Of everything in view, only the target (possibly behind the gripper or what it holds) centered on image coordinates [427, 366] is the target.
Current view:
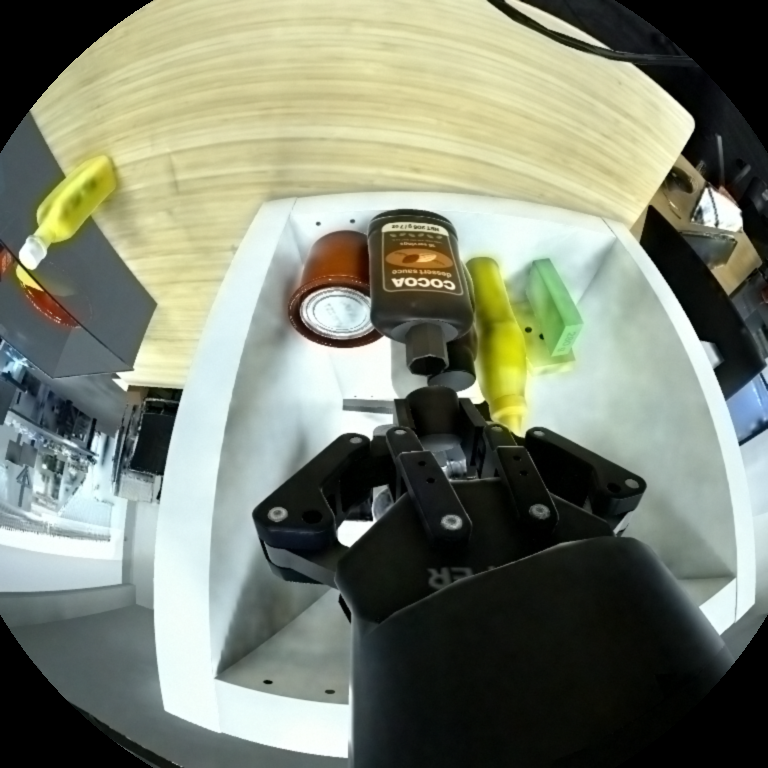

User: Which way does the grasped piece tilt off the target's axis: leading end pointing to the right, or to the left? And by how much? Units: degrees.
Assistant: left, 1°

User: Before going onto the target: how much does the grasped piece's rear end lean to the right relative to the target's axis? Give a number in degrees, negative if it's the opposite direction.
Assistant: 1

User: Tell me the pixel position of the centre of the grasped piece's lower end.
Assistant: (431,399)

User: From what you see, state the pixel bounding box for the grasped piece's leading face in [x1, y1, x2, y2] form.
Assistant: [404, 385, 457, 411]

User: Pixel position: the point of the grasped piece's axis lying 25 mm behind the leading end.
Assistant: (435,441)

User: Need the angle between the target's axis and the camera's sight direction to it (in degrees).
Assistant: 59°

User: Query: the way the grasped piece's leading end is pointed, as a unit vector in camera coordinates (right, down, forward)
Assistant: [-0.02, -0.85, 0.52]

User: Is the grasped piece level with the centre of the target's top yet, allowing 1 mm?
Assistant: no

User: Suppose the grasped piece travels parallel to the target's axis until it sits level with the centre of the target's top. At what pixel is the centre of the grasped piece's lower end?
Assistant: (428,366)

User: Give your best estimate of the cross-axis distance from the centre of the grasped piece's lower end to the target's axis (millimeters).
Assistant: 0.1 mm
